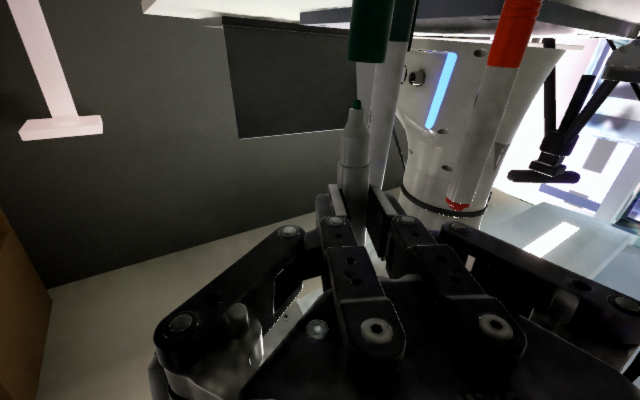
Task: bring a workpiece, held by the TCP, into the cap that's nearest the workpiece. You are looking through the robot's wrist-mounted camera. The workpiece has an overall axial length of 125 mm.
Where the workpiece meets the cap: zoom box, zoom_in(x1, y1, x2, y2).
zoom_in(310, 50, 430, 170)
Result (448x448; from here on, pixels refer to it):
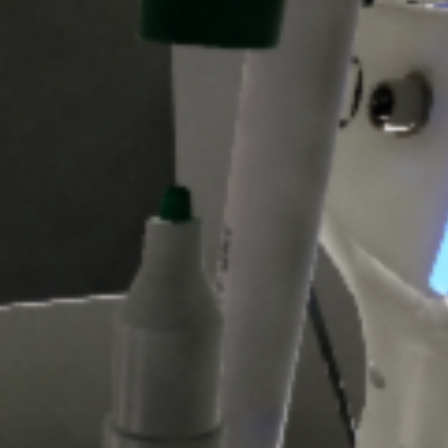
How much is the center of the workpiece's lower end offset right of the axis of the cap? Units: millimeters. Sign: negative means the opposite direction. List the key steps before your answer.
Leading end at (177, 185), cap at (207, 42)
Gap along the axis ≈ 16.0 mm
Pushed straight in, it lands at (193, 40)
Its miss has a component of 14.5 px left
Scale that way ≈ 8.91 px/mm
Offset = 14.5 / 8.91 = 1.6 mm
Final answer: -1.6
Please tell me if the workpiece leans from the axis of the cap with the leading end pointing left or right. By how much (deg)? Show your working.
Leading end at (177, 185)
30 mm back along its center line: (166, 419)
If it were straight, that would be at (152, 417)
The difference has a component of 13.7 px right
At about 7.48 px/mm, that's 13.7 / 7.48 = 1.8 mm
Its back end leans asin(1.8 / 30) = 3° that way, so its leading end points left
Final answer: Left, 3°
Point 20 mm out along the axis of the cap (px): (186, 225)
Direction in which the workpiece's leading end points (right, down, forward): [-0.01, -0.89, -0.46]
